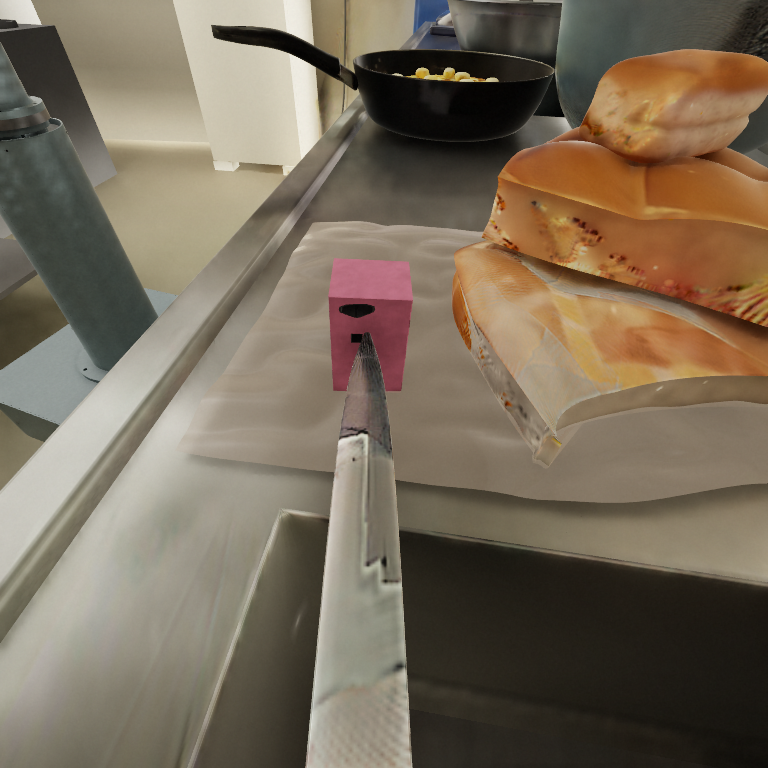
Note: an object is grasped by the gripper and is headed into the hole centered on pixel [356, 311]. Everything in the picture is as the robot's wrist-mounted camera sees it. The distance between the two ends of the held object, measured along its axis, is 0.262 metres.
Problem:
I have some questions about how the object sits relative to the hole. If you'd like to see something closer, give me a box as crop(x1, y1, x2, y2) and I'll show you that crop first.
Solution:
crop(300, 290, 410, 400)
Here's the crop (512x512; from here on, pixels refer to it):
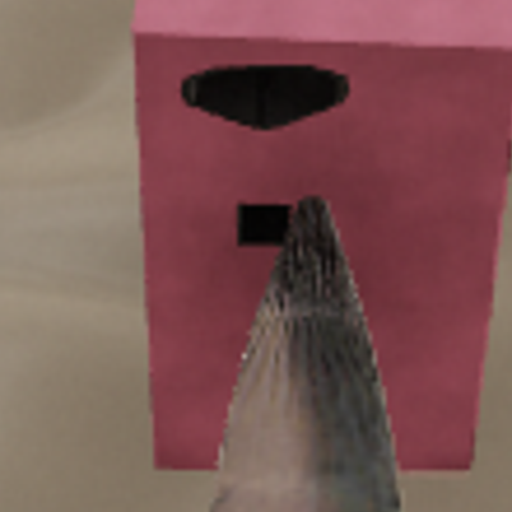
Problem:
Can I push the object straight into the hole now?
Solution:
Not yet. Swing the object's tail end 5.2° away from the viewer, pivoting on its leading end. Move the object 4.9 mm to the left and 6.5 mm toward the viewer. Then guide it straight in.
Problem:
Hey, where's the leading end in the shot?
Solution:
(312, 203)
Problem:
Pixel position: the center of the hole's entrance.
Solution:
(265, 97)
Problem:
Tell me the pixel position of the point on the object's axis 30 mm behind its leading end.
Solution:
(308, 406)
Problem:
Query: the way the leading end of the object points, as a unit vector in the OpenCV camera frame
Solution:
[-0.02, -0.65, 0.76]
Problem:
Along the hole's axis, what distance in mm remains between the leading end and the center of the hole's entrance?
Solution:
7.3 mm
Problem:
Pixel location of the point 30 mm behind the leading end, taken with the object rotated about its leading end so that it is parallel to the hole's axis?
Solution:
(306, 430)
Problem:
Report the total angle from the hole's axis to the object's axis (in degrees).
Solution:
5.2°
